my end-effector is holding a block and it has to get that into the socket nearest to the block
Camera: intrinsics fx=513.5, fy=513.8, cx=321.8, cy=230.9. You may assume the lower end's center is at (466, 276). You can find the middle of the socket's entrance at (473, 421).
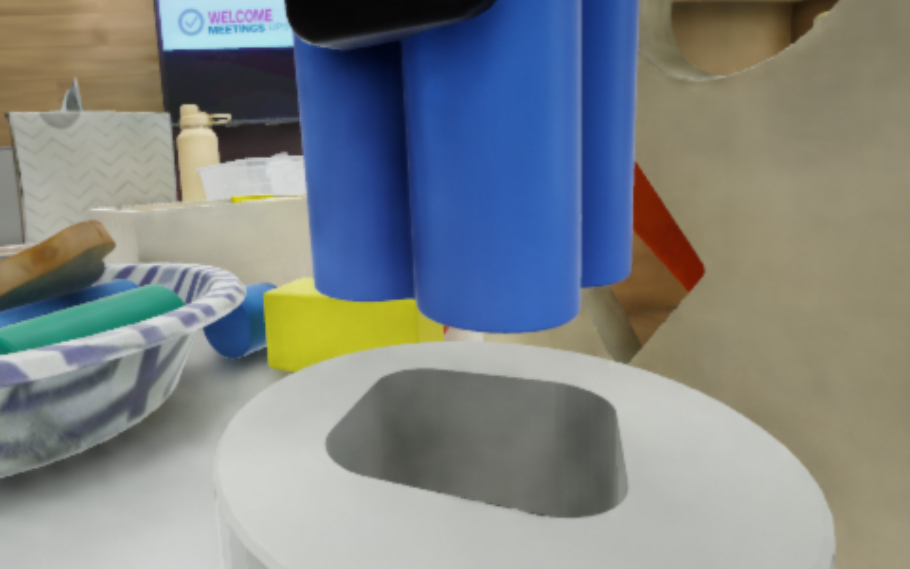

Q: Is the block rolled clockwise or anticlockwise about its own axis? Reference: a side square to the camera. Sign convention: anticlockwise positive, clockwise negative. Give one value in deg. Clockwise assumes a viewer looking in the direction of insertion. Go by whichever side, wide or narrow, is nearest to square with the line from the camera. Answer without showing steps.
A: -32
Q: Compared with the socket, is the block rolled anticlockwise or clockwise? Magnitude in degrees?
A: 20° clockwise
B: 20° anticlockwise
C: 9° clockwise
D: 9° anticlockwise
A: A
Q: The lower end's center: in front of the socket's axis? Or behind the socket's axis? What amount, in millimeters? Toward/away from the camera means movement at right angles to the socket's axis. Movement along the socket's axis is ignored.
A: 1 mm behind
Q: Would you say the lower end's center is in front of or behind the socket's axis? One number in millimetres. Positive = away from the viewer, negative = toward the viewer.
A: +1
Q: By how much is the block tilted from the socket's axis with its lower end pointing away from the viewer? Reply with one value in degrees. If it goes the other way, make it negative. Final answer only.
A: +5
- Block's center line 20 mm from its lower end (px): (461, 133)
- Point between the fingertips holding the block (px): (457, 54)
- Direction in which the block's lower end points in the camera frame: [0.08, 0.98, 0.18]
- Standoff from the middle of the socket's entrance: 21 mm
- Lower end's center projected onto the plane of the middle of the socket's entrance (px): (472, 419)
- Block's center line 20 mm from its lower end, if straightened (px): (460, 133)
